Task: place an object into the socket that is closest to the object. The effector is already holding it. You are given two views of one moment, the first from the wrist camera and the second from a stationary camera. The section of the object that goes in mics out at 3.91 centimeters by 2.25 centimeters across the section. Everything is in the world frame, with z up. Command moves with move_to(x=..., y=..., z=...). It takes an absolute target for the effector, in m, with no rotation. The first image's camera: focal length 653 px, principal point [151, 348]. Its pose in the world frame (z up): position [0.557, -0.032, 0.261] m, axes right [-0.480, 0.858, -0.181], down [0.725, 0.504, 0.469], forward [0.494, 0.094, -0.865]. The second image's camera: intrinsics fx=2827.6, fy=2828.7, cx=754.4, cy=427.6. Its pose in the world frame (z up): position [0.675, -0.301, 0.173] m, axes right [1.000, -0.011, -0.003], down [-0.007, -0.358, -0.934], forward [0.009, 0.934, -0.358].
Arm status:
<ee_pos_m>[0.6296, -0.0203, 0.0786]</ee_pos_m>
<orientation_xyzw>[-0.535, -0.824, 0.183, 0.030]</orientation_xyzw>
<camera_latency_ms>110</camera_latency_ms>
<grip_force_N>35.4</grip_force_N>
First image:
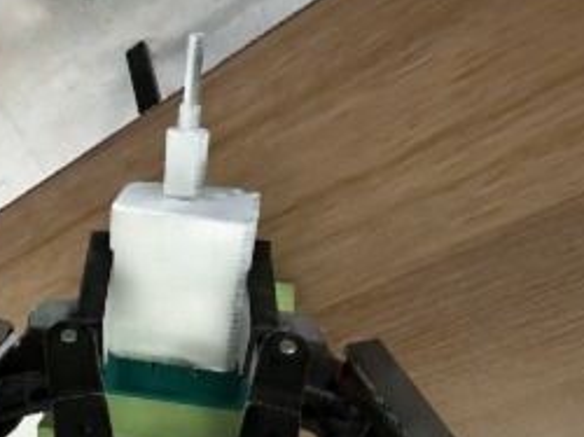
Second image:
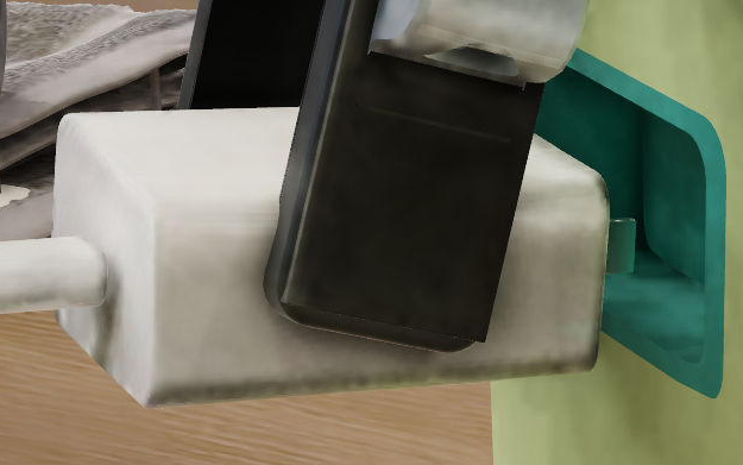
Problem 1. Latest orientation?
[-0.535, -0.824, 0.183, 0.030]
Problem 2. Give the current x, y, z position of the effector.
[0.6296, -0.0203, 0.0786]
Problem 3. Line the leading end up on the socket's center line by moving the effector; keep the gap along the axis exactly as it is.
move_to(x=0.6294, y=-0.0200, z=0.0811)
